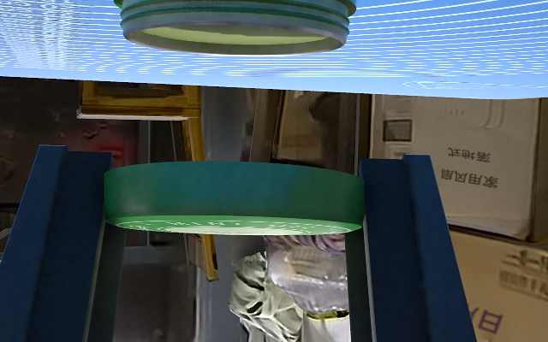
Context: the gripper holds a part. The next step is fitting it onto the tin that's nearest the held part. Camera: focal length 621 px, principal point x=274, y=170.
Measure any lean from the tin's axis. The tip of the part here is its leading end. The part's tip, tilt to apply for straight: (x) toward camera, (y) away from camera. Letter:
x
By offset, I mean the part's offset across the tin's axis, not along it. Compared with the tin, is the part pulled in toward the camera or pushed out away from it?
Pulled in
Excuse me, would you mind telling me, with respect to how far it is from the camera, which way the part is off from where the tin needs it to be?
Too near the camera
